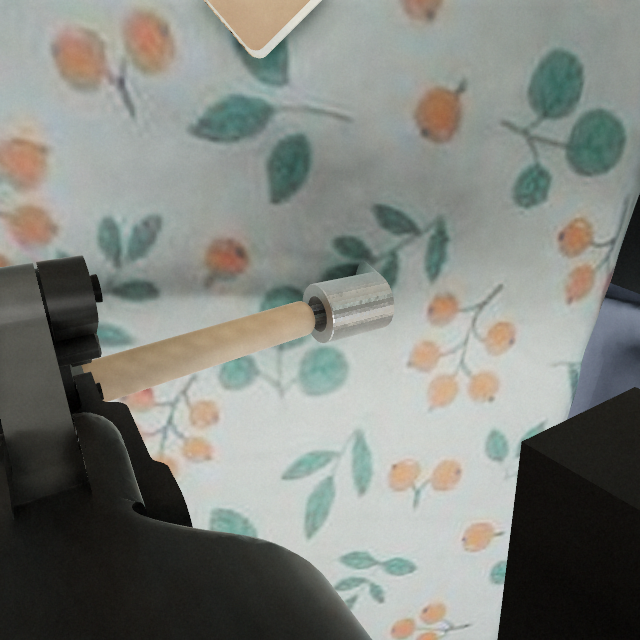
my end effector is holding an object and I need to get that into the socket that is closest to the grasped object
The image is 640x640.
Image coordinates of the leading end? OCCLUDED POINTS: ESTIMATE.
[309, 316]
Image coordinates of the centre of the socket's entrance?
[317, 314]
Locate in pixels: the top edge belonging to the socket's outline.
[312, 296]
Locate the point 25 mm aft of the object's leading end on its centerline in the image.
[264, 330]
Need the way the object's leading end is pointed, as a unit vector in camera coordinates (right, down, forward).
[0.78, -0.25, 0.57]
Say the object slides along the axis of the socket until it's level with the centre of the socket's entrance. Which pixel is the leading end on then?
[313, 315]
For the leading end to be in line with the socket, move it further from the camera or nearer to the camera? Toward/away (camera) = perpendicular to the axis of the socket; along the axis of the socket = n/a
Nearer
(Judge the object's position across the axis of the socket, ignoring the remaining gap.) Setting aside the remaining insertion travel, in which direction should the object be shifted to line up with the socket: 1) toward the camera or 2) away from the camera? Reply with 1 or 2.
1
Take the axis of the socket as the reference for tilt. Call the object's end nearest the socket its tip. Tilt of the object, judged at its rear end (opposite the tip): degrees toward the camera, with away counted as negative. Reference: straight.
6°
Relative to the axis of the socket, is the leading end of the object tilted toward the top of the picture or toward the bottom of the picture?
Up
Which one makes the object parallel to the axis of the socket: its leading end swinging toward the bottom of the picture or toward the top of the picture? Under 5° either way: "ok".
ok
